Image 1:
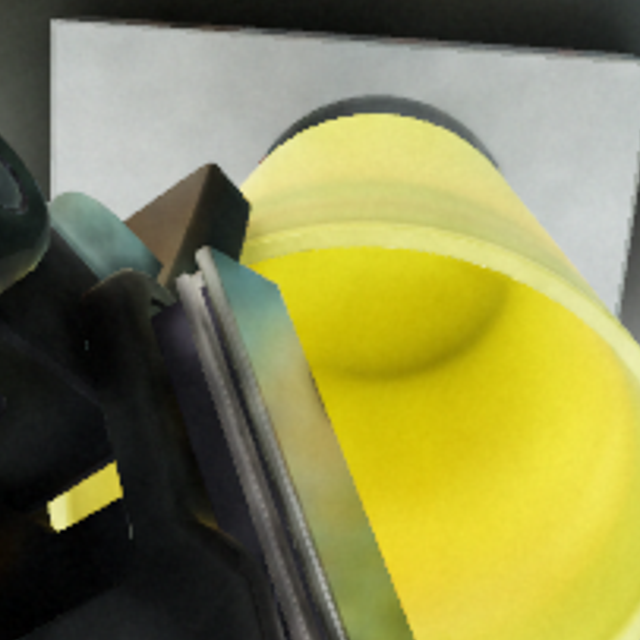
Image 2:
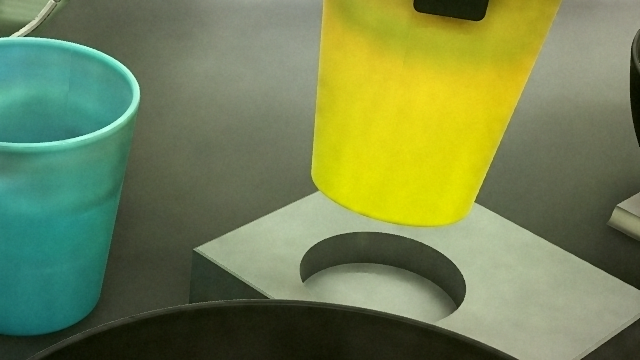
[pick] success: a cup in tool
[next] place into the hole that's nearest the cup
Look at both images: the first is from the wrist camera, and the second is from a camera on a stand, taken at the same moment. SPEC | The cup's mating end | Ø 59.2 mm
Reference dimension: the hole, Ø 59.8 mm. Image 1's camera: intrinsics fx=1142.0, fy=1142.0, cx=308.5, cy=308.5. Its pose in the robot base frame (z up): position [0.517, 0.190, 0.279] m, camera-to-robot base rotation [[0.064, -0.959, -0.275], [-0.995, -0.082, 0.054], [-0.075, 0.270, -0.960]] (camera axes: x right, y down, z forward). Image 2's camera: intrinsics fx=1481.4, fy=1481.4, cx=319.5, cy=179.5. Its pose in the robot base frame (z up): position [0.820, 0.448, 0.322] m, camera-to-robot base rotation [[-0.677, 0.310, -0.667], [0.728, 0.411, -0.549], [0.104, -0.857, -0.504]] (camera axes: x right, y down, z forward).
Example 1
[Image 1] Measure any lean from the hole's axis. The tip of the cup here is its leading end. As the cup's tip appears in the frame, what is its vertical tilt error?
Tip tilted up
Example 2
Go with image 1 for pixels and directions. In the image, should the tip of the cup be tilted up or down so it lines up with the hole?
down
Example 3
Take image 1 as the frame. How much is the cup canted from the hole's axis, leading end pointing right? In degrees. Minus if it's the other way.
-1
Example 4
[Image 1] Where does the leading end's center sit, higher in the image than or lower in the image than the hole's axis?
higher
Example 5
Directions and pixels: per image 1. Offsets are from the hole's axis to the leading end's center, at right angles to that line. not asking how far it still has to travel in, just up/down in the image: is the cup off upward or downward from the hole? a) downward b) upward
b
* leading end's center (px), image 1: [375, 252]
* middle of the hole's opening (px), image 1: [376, 229]
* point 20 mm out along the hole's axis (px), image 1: [375, 249]
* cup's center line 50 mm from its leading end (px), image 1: [372, 379]
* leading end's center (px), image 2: [390, 193]
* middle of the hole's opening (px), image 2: [382, 277]
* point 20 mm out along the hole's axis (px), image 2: [390, 229]
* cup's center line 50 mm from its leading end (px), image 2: [422, 55]
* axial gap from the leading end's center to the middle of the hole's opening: 36 mm
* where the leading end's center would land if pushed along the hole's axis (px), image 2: [376, 280]
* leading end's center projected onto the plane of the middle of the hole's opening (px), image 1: [378, 215]
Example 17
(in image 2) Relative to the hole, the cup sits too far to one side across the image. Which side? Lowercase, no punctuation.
left
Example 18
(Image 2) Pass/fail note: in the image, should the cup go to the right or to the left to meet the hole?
To the right
